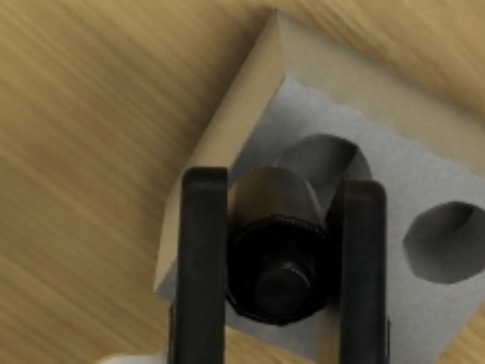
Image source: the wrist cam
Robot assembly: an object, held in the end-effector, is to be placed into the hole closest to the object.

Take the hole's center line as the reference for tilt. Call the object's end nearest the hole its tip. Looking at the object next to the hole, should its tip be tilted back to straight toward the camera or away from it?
Its tip should be tilted back toward the camera.
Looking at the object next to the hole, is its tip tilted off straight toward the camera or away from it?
Its tip is tilted off away from the camera.
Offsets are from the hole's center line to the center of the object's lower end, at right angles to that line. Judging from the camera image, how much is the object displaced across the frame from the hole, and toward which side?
9.3 mm toward the left
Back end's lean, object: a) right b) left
a
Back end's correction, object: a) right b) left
b
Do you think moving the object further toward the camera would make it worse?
Yes
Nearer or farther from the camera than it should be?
nearer
